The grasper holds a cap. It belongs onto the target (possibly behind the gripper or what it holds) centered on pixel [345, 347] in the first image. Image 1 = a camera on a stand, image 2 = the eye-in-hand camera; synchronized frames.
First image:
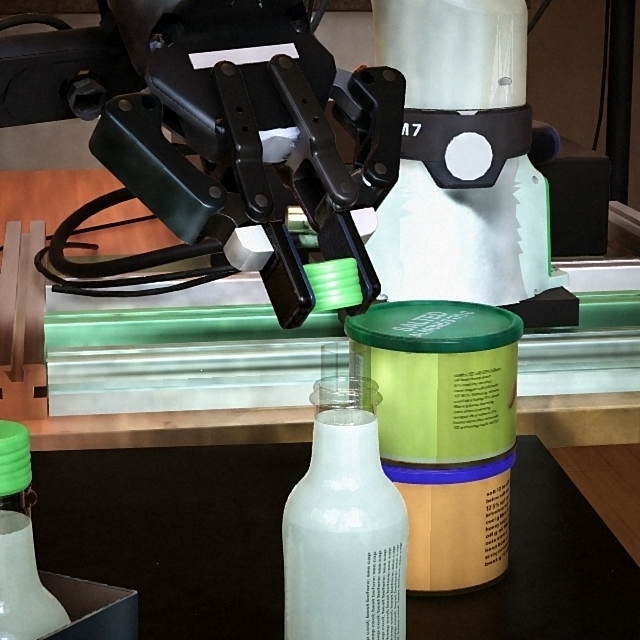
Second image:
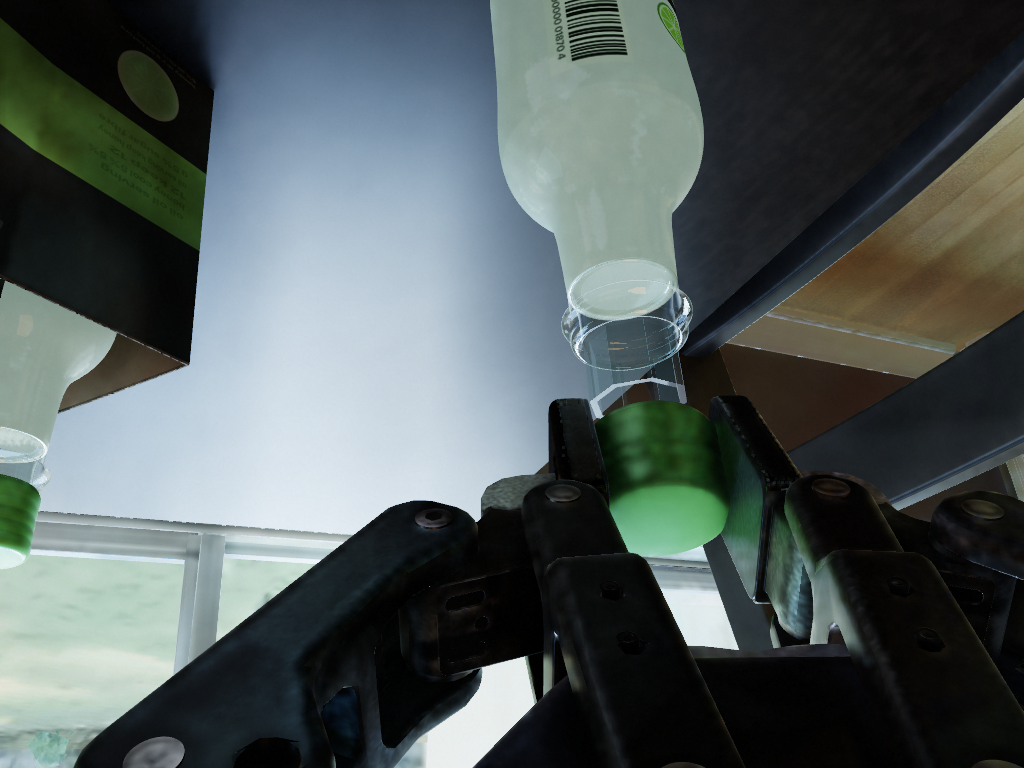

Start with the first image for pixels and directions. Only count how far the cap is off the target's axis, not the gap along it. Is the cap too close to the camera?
No.
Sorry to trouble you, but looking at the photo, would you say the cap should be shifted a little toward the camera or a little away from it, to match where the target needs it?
toward
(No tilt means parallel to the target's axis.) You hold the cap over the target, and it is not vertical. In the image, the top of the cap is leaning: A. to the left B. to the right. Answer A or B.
A
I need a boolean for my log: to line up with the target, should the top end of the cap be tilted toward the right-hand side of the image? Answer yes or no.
yes
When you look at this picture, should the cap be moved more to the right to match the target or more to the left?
right
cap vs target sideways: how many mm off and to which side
6 mm, left
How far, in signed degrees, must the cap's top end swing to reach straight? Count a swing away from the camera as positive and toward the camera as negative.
-11°
